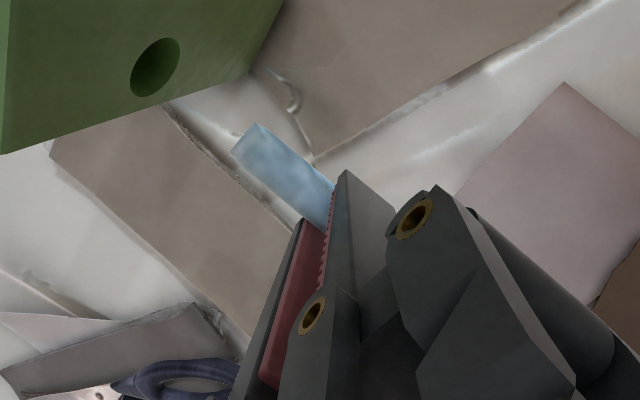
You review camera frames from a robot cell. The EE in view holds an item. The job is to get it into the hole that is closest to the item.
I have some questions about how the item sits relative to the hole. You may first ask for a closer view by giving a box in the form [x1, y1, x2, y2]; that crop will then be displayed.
[80, 0, 420, 340]
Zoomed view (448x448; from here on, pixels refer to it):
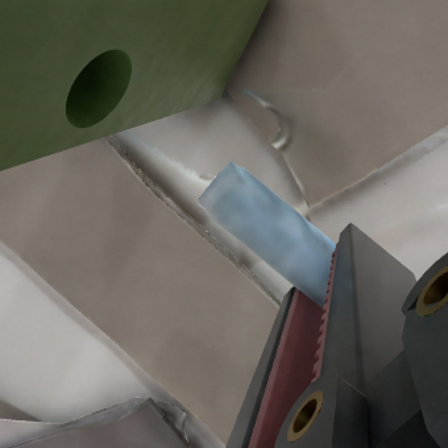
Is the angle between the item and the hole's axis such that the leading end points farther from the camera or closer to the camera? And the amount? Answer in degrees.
Closer, 7.2 degrees
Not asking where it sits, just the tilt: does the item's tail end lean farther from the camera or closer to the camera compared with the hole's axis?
Farther
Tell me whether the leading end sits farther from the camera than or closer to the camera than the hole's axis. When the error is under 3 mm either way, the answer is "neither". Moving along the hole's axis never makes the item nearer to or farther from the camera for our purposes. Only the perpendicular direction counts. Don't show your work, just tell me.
Farther
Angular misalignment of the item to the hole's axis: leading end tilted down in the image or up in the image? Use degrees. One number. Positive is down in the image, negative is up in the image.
-1.4
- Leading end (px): (213, 181)
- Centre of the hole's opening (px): (100, 90)
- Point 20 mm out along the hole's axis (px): (166, 142)
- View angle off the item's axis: 83.3 degrees
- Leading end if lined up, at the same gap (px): (209, 175)
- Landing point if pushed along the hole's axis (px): (109, 100)
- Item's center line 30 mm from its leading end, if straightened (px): (305, 253)
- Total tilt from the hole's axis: 7.3 degrees
